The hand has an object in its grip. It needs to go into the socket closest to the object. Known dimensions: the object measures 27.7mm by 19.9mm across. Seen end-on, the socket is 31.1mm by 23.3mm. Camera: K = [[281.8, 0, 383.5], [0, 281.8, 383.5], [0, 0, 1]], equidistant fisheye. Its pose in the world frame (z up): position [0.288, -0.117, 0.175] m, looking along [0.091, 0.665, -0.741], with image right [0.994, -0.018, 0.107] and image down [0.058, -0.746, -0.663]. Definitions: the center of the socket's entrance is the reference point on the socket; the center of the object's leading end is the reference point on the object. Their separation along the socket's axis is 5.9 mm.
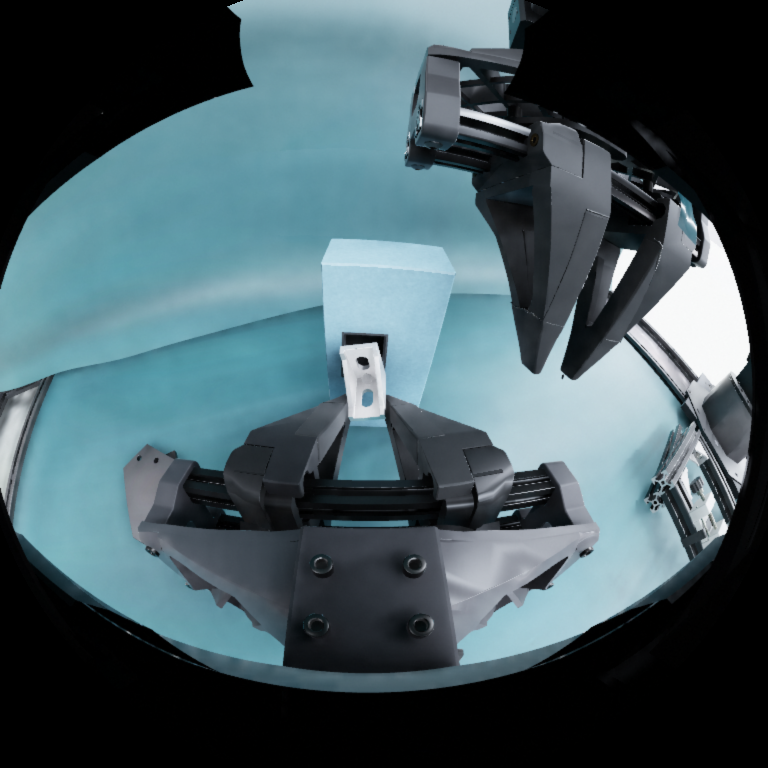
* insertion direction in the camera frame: [-0.02, -0.75, 0.67]
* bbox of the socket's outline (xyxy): [342, 334, 387, 377]
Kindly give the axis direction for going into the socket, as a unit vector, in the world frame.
[0.00, 1.00, 0.00]
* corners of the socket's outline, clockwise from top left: [342, 334], [387, 336], [382, 377], [343, 375]
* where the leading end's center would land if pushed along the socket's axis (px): [364, 353]
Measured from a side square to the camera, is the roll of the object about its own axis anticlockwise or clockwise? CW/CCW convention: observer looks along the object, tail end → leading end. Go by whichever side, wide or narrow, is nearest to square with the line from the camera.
anticlockwise
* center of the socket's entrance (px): [363, 357]
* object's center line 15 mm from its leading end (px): [362, 385]
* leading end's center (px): [363, 361]
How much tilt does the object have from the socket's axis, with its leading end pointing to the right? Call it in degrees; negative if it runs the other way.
-1
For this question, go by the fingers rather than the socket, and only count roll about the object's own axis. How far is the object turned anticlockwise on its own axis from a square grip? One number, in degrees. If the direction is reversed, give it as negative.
11
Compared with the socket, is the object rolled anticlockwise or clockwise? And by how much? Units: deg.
13° anticlockwise
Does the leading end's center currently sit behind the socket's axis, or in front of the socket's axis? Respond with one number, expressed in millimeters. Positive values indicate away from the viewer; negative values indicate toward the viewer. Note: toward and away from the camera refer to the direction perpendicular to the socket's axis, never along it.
-2.6
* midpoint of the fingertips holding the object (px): [368, 401]
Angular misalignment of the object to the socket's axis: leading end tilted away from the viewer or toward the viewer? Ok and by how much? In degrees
8° toward
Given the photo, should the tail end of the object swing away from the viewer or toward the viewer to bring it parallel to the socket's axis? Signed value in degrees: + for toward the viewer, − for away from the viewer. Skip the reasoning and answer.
8
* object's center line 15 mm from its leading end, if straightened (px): [362, 382]
